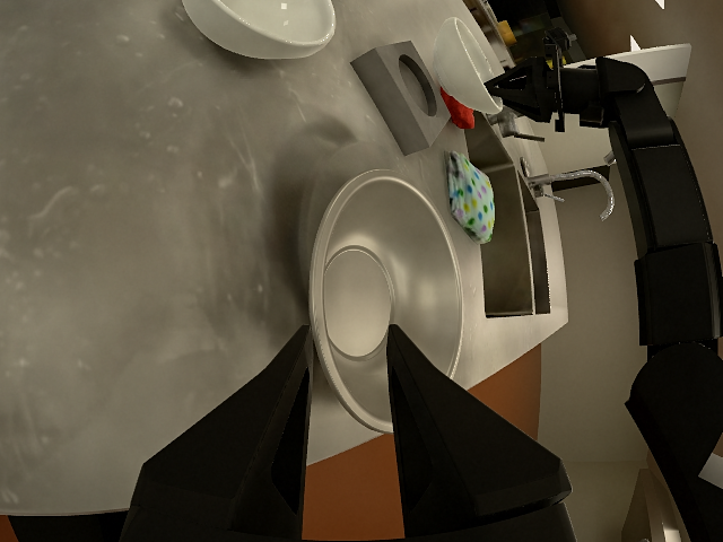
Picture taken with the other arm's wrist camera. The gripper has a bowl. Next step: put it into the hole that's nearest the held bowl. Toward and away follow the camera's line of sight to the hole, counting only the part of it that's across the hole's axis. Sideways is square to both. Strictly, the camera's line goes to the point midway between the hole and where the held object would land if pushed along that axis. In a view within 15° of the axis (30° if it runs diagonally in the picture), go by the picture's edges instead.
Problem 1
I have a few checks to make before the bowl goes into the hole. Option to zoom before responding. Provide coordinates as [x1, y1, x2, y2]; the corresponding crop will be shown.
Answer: [380, 40, 500, 160]
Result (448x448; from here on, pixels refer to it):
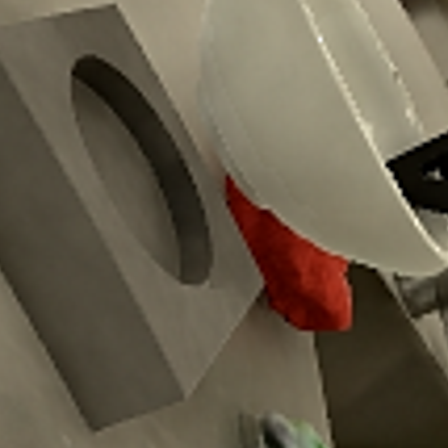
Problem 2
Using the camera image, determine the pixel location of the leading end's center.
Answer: (234,143)
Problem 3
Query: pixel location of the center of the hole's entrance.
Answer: (146,168)
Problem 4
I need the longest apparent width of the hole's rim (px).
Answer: 257 px
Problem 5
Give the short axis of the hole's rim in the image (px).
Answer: 84 px
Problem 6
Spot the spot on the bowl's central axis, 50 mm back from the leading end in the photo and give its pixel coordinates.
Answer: (374,86)
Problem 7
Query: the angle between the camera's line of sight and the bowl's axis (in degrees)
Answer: 74°
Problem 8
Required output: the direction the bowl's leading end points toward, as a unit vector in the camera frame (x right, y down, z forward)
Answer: [-0.74, 0.12, 0.66]
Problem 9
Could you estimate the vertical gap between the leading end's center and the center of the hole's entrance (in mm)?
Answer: 24.6 mm
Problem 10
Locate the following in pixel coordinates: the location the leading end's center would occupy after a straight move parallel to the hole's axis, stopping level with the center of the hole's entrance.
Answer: (169,170)
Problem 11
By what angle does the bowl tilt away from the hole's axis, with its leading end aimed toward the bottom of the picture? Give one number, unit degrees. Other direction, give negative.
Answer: 1
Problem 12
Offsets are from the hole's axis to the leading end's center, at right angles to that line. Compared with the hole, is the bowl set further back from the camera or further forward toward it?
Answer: Further back
